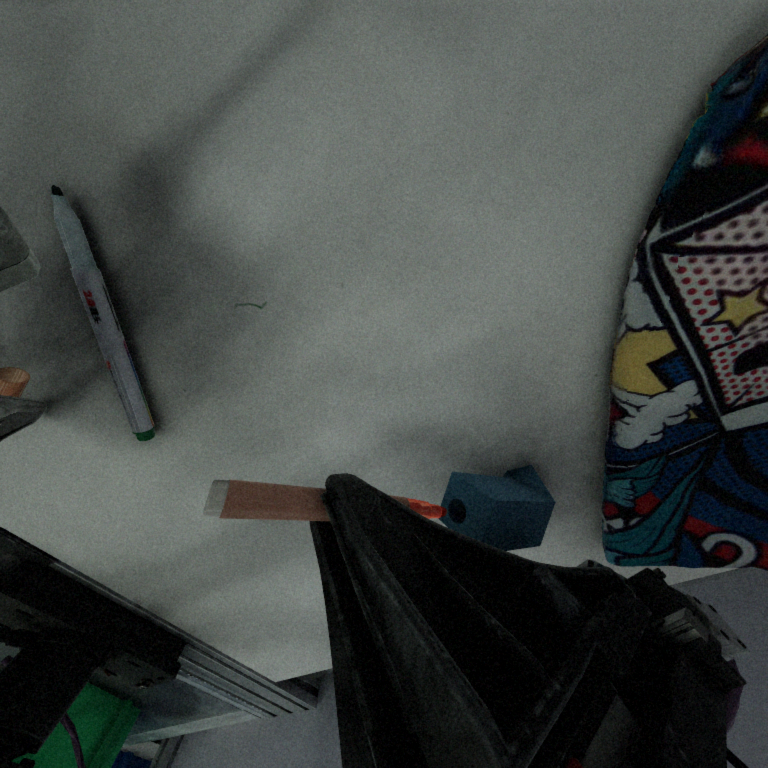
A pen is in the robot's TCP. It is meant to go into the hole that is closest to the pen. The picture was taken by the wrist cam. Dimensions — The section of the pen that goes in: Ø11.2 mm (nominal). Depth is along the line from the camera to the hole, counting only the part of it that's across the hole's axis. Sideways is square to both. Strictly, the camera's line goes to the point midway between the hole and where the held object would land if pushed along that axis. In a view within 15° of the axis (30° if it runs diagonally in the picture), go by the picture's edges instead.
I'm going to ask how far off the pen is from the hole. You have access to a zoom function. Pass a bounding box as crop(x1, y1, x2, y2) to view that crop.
crop(400, 460, 500, 560)
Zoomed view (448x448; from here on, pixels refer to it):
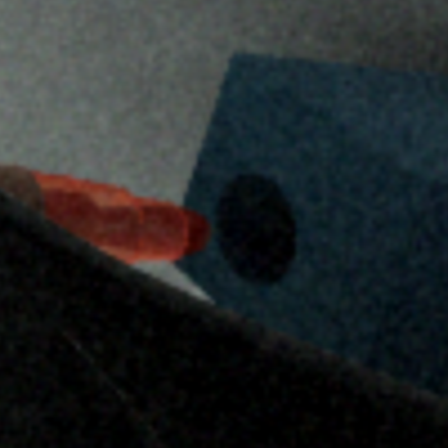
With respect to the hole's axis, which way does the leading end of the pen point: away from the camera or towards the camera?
towards
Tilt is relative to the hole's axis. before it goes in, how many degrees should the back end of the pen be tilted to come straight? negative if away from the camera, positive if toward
+4°
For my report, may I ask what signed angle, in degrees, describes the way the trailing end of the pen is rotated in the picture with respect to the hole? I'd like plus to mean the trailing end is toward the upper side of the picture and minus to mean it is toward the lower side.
+3°
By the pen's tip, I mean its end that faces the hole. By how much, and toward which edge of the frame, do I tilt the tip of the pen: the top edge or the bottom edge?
3° toward the top edge
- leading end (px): (208, 231)
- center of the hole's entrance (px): (255, 228)
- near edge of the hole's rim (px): (296, 228)
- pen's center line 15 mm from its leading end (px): (104, 225)
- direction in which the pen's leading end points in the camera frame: [0.85, 0.26, 0.46]
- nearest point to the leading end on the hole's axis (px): (208, 228)
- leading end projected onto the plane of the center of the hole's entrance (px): (255, 231)
